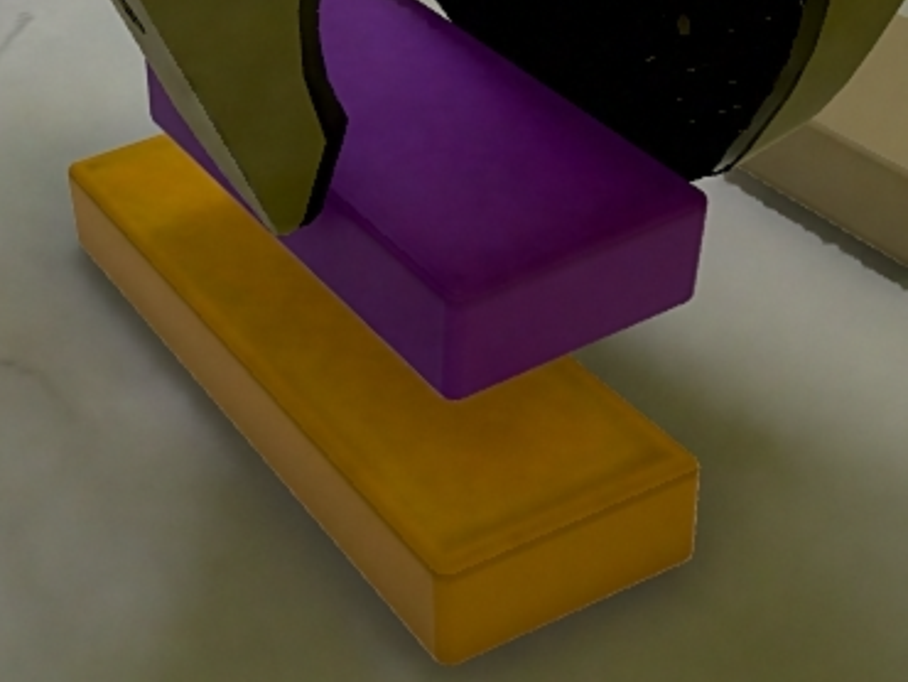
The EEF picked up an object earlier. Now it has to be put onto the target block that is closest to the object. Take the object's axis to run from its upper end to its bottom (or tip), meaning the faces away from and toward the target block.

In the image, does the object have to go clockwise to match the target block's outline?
Yes.
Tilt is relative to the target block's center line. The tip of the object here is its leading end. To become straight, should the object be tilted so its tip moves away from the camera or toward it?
It should be tilted so its tip moves toward the camera.
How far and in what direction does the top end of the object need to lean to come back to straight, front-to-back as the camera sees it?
3.7° away from the camera
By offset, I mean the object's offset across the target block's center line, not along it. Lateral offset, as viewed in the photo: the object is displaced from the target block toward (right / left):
Right
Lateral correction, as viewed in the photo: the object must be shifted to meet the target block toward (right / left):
Left
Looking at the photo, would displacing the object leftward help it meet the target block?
Yes
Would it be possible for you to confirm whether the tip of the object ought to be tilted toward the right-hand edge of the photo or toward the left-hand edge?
It ought to be tilted toward the right-hand edge.
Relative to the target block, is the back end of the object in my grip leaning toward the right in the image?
Yes
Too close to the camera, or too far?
Too close.
